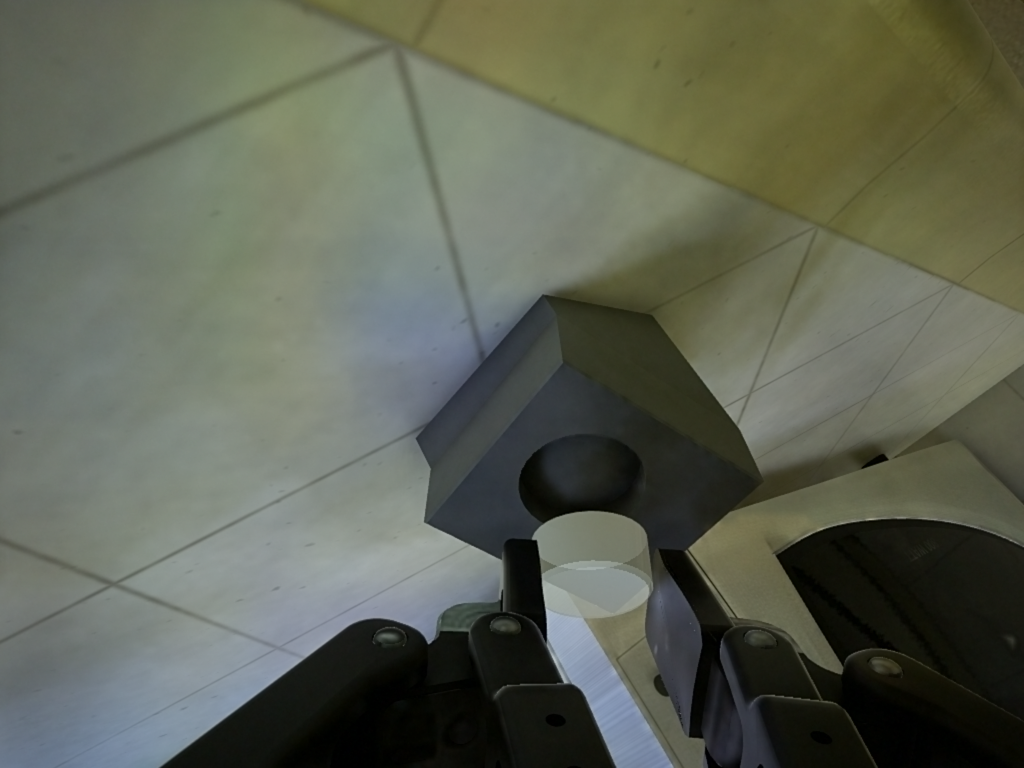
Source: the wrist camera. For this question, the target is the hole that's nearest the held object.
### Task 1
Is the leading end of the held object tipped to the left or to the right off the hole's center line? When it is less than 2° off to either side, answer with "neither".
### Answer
Right
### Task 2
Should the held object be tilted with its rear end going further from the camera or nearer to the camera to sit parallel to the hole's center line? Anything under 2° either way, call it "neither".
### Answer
Nearer
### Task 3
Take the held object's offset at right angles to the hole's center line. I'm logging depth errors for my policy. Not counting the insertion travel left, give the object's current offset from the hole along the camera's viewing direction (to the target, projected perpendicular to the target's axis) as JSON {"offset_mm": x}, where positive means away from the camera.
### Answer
{"offset_mm": 11.1}
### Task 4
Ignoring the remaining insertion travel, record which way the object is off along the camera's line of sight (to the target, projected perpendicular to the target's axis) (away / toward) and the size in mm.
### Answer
Away, 11.1 mm
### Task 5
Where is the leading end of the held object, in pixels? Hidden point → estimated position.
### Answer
x=589, y=542
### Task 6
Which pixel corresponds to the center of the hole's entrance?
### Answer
x=582, y=485
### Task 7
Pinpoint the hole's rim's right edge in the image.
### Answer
x=646, y=476
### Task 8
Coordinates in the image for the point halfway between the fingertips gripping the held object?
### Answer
x=590, y=582
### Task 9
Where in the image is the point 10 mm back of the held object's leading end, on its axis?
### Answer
x=591, y=581
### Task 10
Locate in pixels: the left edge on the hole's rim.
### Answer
x=518, y=493
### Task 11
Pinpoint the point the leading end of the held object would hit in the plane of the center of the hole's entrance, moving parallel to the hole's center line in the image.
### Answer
x=585, y=519
